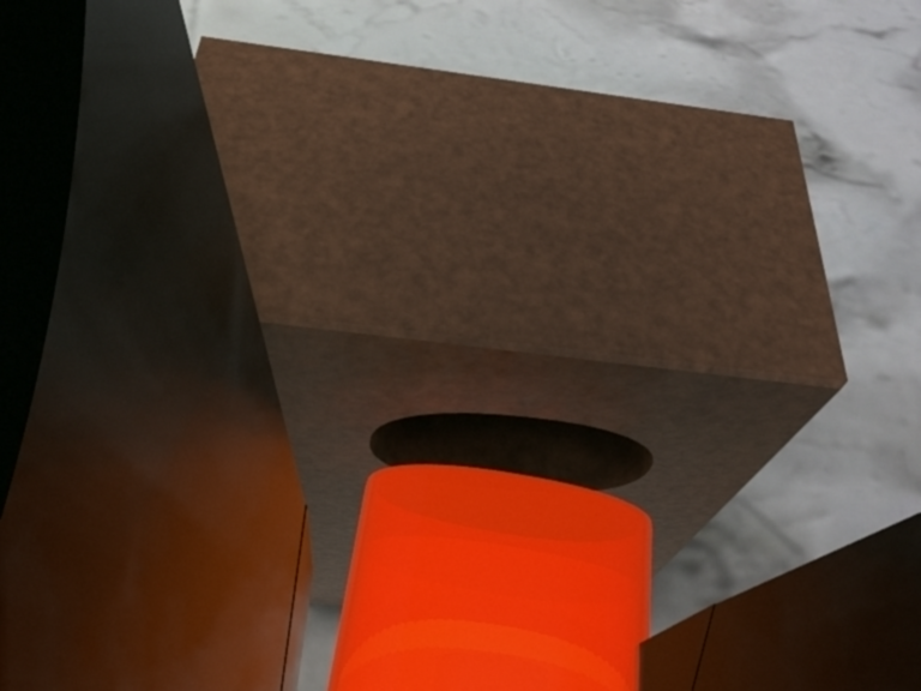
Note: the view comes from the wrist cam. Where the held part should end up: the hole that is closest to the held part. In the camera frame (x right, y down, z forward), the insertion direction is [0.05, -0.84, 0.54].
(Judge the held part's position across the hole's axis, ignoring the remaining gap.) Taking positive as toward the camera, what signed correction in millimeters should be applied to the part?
-3.1 mm
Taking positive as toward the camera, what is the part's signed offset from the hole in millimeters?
+3.1 mm
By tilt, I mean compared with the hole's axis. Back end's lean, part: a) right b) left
b
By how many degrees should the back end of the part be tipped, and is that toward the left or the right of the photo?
4.6°, toward the right.
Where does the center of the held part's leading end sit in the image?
(508, 505)
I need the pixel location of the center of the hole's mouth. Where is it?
(511, 455)
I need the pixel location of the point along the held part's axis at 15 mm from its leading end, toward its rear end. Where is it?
(490, 675)
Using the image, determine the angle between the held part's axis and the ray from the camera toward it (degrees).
67.1°
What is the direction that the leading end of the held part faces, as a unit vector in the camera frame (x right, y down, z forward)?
[0.13, -0.84, 0.53]
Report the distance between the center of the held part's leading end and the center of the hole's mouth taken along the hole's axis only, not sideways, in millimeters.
6.5 mm
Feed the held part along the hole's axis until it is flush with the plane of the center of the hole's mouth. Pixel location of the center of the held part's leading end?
(509, 441)
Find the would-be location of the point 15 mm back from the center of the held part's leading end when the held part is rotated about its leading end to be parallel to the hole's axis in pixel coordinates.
(505, 676)
